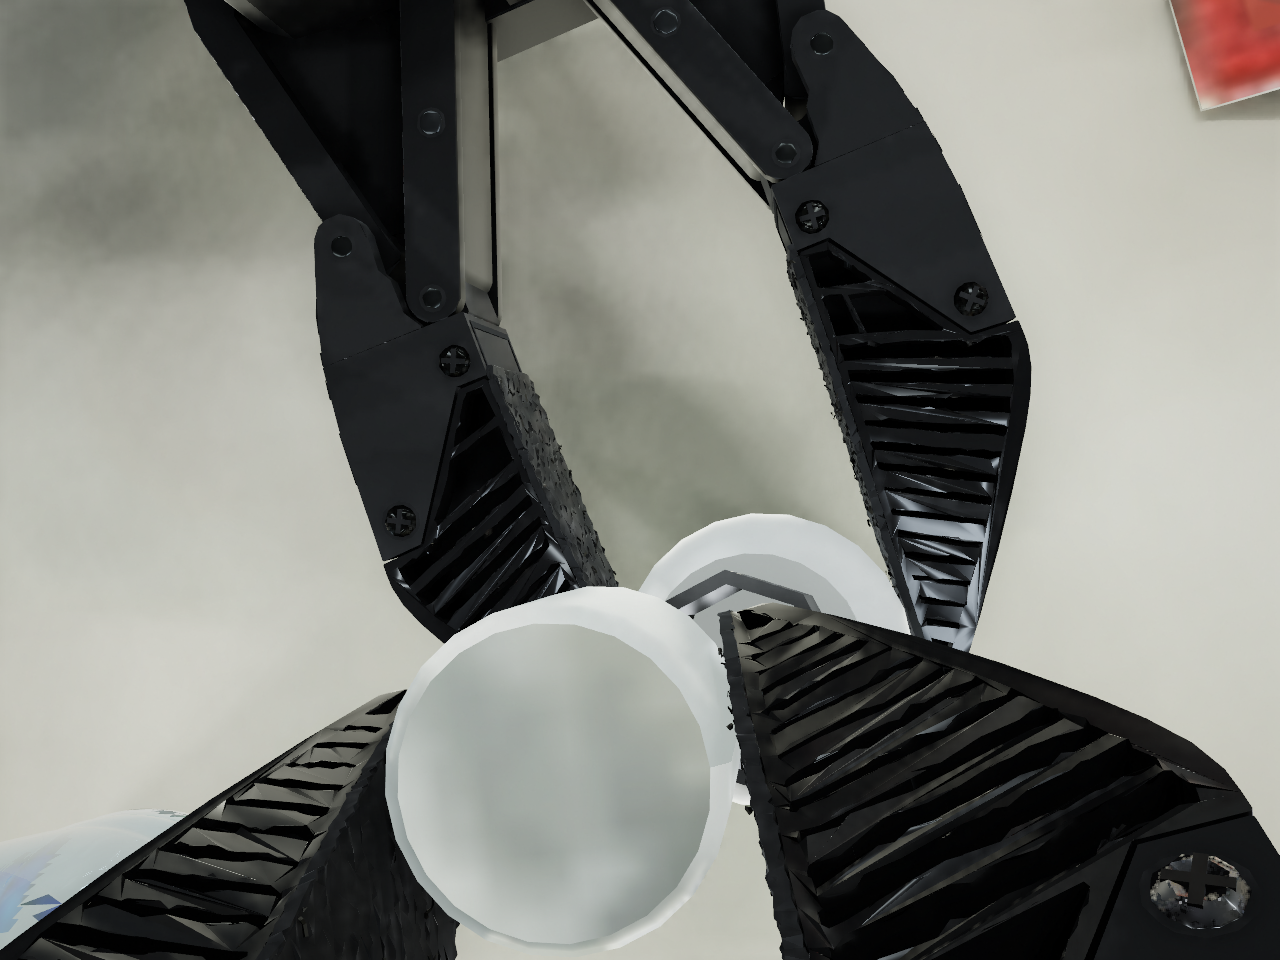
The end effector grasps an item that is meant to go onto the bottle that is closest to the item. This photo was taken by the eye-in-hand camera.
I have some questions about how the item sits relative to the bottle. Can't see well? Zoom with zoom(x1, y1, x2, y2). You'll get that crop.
zoom(310, 280, 990, 960)
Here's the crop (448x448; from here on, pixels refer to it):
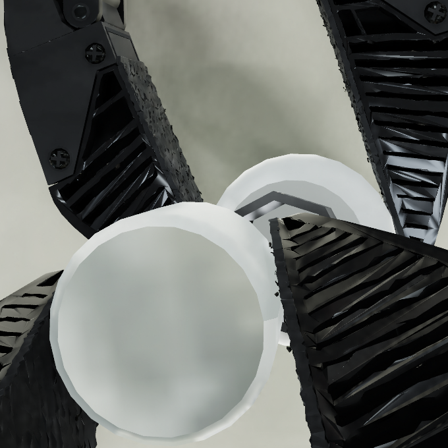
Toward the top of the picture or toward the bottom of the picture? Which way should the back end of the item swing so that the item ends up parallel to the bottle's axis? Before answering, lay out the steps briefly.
Leading end at (193, 293)
20 mm back along its center line: (169, 320)
If it were straight, that would be at (159, 309)
The difference has a component of 10.7 px toward the bottom of the picture
At about 8.31 px/mm, that's 10.7 / 8.31 = 1.3 mm
Its back end leans asin(1.3 / 20) = 4° that way, so its leading end points toward the top of the picture
=> Up
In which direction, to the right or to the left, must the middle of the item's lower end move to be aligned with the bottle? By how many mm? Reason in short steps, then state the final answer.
Leading end at (193, 293), bottle at (279, 260)
Gap along the axis ≈ 8.9 mm
Pushed straight on, it lands at (204, 288)
Its miss has a component of 74.8 px to the left
Scale that way ≈ 6.33 px/mm
Offset = 74.8 / 6.33 = 11.8 mm
=> Right, 11.8 mm
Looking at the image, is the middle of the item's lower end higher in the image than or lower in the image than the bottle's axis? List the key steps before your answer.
Leading end at (193, 293), bottle at (279, 260)
Gap along the axis ≈ 8.9 mm
Pushed straight on, it lands at (204, 288)
Its miss has a component of 28.5 px toward the bottom of the picture
Scale that way ≈ 6.47 px/mm
Offset = 28.5 / 6.47 = 4.4 mm
=> Lower
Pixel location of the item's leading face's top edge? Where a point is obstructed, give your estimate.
(192, 201)
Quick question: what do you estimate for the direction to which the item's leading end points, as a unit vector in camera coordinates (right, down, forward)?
[0.12, 0.04, 0.99]
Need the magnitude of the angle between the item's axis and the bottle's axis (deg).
5°
